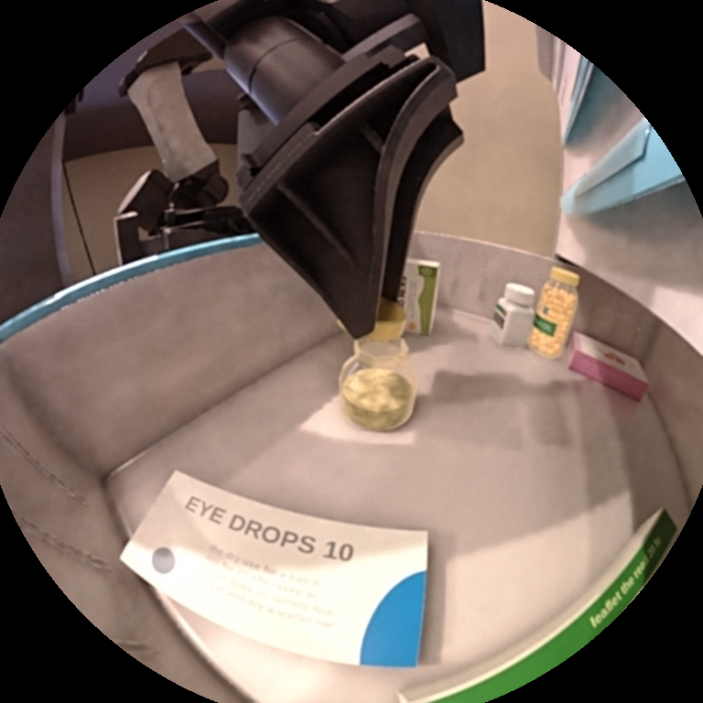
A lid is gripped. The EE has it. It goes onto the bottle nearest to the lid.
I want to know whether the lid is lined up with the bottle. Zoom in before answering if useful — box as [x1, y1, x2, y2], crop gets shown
[300, 260, 420, 380]
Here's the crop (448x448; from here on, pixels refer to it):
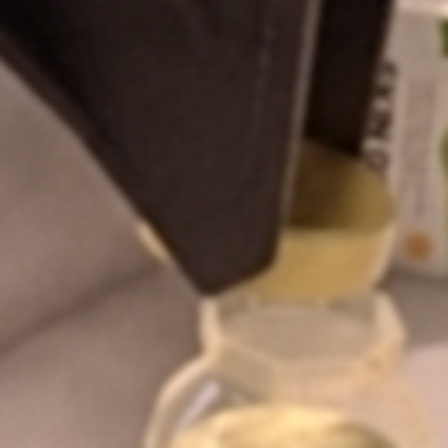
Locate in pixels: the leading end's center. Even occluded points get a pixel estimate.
[263, 235]
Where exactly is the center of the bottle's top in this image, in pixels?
[303, 315]
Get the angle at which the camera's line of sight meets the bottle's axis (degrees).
61.9°
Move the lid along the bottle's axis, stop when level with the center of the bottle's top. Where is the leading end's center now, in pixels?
[259, 302]
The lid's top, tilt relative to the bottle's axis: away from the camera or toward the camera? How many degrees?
Toward, 2.5°
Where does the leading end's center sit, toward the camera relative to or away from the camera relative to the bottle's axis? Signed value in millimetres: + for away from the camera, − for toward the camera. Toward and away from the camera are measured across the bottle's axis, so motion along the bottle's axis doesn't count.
3.3
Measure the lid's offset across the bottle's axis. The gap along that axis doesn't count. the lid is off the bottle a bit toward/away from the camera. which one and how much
away, 3.3 mm
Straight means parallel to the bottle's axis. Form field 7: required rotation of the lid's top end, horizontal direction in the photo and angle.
Left, 7.7°
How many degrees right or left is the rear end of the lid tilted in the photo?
7.7° right.
